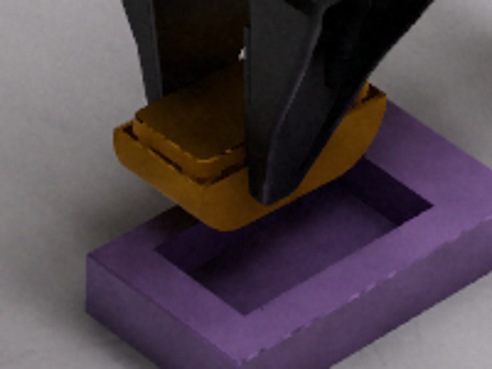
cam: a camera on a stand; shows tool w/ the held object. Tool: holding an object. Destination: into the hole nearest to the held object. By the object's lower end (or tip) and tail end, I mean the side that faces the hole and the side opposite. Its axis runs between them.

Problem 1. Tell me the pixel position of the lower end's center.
x=246, y=172
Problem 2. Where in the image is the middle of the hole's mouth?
x=294, y=227
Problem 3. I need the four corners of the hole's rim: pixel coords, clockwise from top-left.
x=152, y=248, x=342, y=142, x=434, y=205, x=243, y=316
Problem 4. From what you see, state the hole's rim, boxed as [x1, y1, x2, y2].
[152, 142, 434, 316]
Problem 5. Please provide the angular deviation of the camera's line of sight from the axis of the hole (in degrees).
50 degrees
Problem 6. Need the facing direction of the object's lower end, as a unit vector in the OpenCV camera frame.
[-0.09, 0.79, 0.61]
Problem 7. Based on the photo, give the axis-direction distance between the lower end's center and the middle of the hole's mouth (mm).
1.3 mm
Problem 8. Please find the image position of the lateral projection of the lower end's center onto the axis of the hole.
x=294, y=223
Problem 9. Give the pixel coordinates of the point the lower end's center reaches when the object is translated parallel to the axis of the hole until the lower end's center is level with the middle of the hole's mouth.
x=246, y=176
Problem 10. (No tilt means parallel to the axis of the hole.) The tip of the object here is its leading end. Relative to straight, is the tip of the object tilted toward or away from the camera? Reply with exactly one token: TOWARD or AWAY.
TOWARD
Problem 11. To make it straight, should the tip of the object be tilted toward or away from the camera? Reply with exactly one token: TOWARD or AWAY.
AWAY
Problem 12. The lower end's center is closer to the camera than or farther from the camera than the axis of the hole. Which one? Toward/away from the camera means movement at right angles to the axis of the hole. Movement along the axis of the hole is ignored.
Farther
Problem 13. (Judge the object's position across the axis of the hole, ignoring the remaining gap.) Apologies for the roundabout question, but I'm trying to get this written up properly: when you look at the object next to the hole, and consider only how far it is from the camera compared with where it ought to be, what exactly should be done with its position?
Move it closer to the camera
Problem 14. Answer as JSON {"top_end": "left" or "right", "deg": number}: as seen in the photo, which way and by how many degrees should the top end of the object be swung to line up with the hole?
{"top_end": "left", "deg": 2}
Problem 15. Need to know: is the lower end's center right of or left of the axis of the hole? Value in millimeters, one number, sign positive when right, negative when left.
-12.6
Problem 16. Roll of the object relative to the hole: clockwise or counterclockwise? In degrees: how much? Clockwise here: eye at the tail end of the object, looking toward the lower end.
0 degrees
